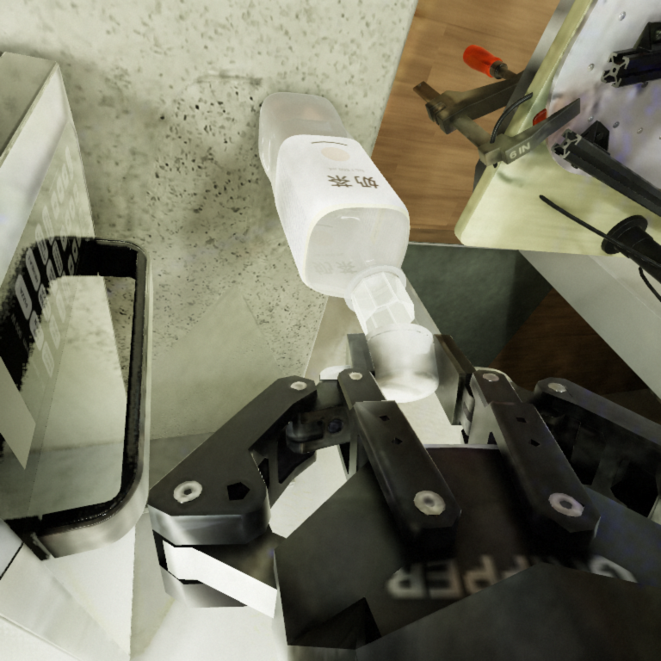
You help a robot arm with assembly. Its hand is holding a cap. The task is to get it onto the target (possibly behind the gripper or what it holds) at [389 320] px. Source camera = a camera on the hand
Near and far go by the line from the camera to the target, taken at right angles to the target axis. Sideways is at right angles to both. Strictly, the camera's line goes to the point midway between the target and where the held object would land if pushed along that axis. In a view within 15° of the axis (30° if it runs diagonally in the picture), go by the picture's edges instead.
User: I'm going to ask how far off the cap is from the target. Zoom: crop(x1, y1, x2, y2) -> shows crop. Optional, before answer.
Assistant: crop(320, 260, 480, 420)
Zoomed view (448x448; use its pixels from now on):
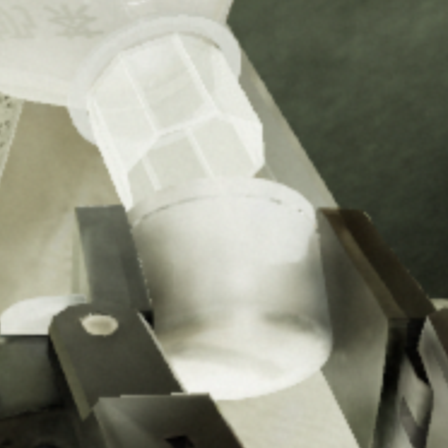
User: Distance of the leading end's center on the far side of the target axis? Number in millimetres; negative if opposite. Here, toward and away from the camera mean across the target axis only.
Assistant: -2.4
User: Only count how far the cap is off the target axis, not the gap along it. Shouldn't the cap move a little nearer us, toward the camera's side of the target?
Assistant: No
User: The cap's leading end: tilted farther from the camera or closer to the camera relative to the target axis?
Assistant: closer
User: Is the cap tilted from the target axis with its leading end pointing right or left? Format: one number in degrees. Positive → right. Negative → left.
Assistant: 18
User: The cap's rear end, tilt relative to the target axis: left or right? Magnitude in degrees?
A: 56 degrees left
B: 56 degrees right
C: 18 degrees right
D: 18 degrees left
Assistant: D
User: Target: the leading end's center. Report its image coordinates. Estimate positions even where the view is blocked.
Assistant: (214, 229)
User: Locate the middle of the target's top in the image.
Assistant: (193, 169)
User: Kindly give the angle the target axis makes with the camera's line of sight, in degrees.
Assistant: 53
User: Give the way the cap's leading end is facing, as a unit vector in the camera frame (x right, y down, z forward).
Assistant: [0.01, -0.85, 0.52]
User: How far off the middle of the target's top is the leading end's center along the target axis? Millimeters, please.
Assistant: 13.9 mm
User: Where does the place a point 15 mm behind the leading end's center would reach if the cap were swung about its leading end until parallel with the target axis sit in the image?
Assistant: (252, 305)
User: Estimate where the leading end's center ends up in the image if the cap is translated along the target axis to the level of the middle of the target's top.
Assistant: (183, 165)
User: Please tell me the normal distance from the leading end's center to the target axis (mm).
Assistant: 2.7
